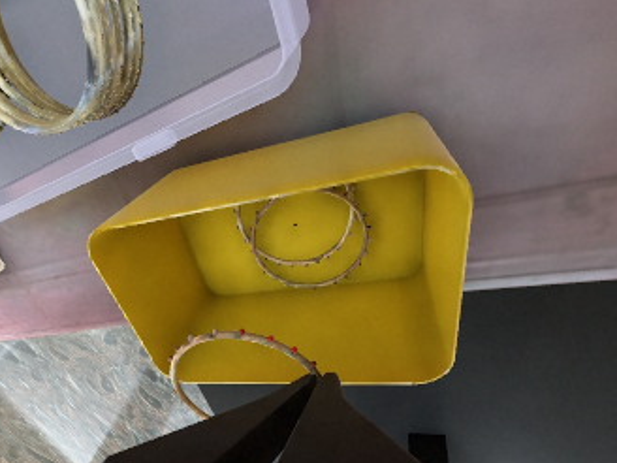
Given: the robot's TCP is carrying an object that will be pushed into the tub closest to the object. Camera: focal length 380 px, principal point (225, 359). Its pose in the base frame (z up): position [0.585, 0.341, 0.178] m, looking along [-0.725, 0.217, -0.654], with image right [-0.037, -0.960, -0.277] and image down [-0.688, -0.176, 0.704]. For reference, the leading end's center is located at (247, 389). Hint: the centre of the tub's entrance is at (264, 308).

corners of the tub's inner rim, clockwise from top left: (80, 234), (472, 156), (447, 382), (166, 380)
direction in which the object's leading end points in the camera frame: [0.27, -0.71, 0.64]
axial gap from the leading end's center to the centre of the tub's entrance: 29.7 mm
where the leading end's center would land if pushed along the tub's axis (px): (265, 332)
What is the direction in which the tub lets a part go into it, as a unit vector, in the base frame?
[0.00, 0.00, -1.00]
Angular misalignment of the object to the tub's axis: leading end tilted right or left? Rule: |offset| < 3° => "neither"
neither
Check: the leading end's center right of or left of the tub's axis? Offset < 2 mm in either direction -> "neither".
right
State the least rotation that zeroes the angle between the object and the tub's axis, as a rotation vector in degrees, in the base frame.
[0, 1, 0]
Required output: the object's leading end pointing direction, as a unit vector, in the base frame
[0.01, 0.01, -1.00]
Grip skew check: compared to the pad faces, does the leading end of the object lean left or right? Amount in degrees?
Can't tell exactly from this view: somewhere between 49° left and 13° right. I'd look again from closer, or from another side.
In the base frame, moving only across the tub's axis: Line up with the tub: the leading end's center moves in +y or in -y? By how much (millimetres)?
+y, 1.0 mm
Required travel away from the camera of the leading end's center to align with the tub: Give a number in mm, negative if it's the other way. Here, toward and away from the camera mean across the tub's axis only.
-11.5
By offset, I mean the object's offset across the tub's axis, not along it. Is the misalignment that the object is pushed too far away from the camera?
Yes
